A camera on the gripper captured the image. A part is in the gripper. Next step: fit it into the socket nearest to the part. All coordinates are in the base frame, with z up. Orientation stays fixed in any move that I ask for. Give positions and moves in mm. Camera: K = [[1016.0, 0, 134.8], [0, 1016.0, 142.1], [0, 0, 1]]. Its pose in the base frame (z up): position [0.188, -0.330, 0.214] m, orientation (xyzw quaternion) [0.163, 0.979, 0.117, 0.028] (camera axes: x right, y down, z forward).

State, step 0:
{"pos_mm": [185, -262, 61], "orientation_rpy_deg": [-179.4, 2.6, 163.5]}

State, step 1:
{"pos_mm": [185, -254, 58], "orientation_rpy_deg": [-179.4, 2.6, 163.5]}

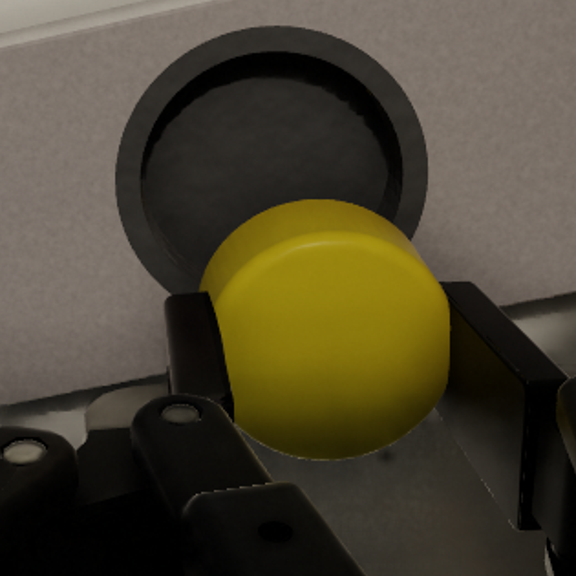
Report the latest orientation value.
[-179.4, 2.6, 163.5]
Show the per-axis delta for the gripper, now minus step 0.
[0, 8, -3]
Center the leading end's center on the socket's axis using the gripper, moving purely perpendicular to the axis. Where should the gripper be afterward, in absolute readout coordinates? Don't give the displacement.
[185, -278, 58]
